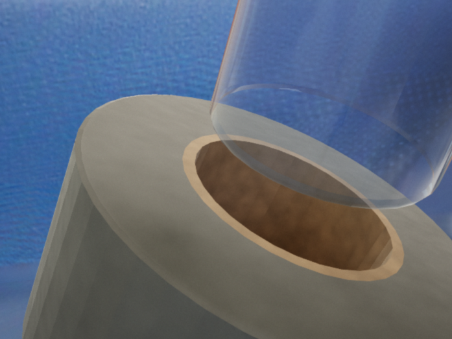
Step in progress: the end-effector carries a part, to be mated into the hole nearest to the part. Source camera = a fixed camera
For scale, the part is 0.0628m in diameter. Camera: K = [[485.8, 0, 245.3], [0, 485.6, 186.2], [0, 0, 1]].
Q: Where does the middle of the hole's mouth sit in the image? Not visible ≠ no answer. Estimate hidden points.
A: (295, 196)
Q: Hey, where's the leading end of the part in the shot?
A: (322, 138)
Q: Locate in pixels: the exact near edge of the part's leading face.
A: (295, 193)
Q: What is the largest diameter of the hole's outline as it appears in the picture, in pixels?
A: 219
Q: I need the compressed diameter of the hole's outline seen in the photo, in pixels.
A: 88
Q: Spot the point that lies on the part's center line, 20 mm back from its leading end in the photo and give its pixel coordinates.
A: (349, 69)
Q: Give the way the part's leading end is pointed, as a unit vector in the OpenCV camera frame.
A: [-0.24, 0.81, 0.54]
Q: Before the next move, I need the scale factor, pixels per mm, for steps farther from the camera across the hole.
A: 1.3
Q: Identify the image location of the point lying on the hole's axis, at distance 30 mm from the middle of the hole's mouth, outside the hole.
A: (344, 107)
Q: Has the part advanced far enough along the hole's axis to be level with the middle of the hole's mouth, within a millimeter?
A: no
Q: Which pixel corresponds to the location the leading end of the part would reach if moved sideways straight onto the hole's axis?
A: (329, 135)
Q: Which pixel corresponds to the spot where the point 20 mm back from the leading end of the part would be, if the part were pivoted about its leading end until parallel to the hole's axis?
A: (359, 70)
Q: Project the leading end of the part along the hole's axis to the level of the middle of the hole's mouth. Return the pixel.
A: (288, 202)
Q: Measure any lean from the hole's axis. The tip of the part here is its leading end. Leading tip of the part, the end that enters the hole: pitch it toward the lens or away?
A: Toward the lens
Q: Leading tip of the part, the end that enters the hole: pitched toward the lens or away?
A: Away
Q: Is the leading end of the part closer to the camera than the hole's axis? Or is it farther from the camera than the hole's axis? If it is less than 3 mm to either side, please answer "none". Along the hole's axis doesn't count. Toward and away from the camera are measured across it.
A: closer
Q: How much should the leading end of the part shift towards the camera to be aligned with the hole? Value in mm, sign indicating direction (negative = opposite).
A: -6.1
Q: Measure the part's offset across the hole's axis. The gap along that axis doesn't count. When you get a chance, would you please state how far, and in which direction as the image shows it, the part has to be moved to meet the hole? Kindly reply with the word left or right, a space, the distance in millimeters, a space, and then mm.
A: right 1.1 mm
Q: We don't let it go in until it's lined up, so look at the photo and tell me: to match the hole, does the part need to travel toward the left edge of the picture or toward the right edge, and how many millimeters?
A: Toward the right edge, 1.1 mm
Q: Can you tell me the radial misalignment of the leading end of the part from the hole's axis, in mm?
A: 6.2
